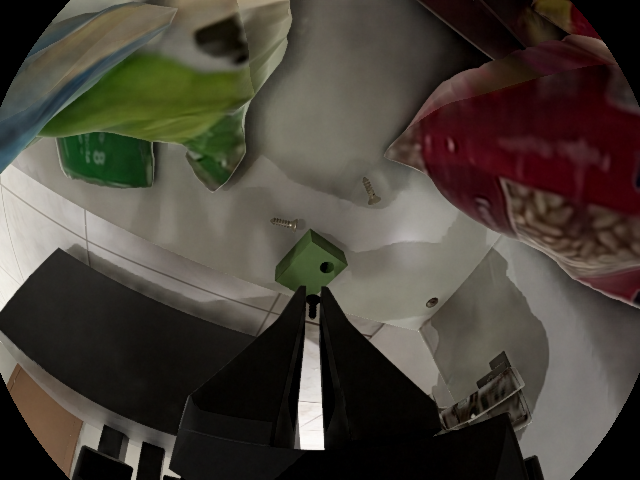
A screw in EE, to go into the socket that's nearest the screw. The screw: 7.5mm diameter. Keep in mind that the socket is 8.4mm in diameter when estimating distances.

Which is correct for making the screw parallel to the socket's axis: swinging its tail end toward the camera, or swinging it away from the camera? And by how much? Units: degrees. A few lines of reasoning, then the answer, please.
Leading end at (313, 298)
10 mm back along its center line: (312, 315)
If it were straight, that would be at (314, 314)
The difference has a component of 1.3 px away from the camera
At about 1.43 px/mm, that's 1.3 / 1.43 = 0.9 mm
Its tail end leans asin(0.9 / 10) = 5° that way, so its leading end points toward the camera
=> toward, 5°

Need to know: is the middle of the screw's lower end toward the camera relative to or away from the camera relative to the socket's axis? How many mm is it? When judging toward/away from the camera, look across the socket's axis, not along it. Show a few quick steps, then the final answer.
Leading end at (313, 298), socket at (327, 267)
Gap along the axis ≈ 24.9 mm
Pushed straight in, it lands at (309, 267)
Its miss has a component of 2.6 px toward the camera
Scale that way ≈ 1.39 px/mm
Offset = 2.6 / 1.39 = 1.9 mm
=> toward, 1.9 mm

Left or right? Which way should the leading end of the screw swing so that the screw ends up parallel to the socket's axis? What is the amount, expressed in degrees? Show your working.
Leading end at (313, 298)
10 mm back along its center line: (312, 315)
If it were straight, that would be at (314, 314)
The difference has a component of 2.7 px left
At about 2.2 px/mm, that's 2.7 / 2.2 = 1.2 mm
Its tail end leans asin(1.2 / 10) = 7° that way, so its leading end points right
=> left, 7°

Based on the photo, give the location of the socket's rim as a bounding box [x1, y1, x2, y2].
[319, 261, 334, 273]

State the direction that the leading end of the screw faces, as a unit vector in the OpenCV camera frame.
[0.01, -0.60, 0.80]

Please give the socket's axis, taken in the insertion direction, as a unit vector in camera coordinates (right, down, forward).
[-0.10, -0.51, 0.85]

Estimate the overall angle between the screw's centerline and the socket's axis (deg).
9°
